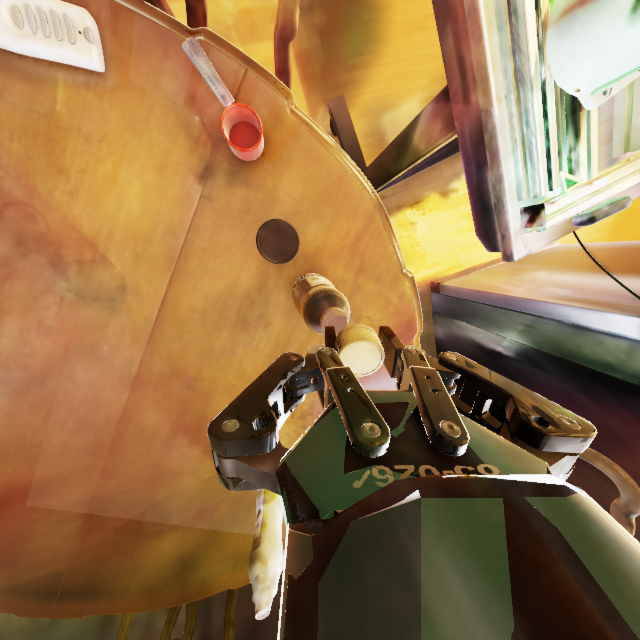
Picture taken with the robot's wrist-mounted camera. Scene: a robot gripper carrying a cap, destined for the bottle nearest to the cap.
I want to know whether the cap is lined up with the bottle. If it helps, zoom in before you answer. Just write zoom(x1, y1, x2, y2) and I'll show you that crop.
zoom(300, 280, 400, 380)
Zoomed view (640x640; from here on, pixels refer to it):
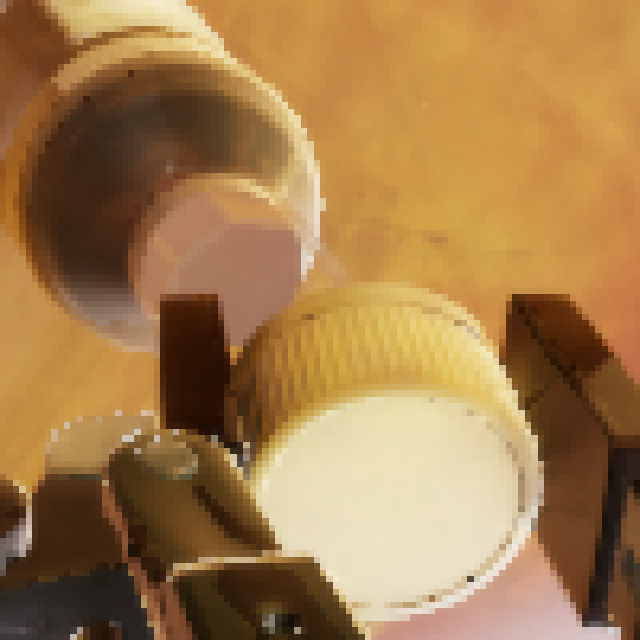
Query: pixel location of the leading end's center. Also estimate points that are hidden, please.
(361, 404)
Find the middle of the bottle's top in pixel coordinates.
(255, 306)
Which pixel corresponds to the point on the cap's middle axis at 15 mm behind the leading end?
(383, 483)
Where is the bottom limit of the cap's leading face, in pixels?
(350, 517)
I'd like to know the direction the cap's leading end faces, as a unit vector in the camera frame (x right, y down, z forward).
[-0.01, -0.47, 0.88]
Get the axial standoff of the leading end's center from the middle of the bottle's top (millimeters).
35.2
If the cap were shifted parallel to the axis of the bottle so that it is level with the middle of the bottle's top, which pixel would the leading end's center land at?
(279, 311)
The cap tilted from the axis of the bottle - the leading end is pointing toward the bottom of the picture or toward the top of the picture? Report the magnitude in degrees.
12° up
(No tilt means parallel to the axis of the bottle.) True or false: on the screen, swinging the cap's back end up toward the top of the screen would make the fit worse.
False
